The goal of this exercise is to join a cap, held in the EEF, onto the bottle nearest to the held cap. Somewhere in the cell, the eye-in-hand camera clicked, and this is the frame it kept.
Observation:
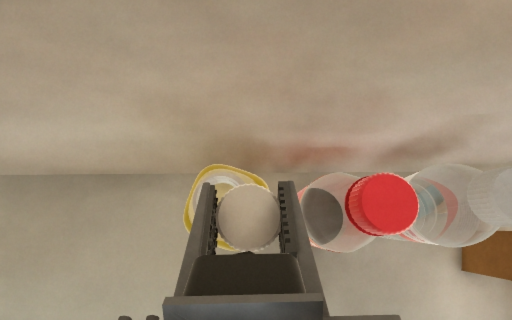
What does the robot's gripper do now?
Tilt the cap's tail end 5° down in the image, pivoting on its leading end. Move the cap 15 mm left and 11 mm up in the image. Then slide it straight on.
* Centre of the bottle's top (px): (220, 199)
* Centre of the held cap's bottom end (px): (249, 220)
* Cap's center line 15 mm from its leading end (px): (249, 216)
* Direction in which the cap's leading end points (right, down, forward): [-0.01, 0.31, 0.95]
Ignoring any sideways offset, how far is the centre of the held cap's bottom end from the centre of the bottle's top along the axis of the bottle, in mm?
Hard to tell from nearly end-on: probably 0 to 14 mm. A look from the side would help.
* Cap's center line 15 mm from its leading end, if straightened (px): (249, 219)
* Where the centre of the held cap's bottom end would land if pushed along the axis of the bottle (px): (249, 220)
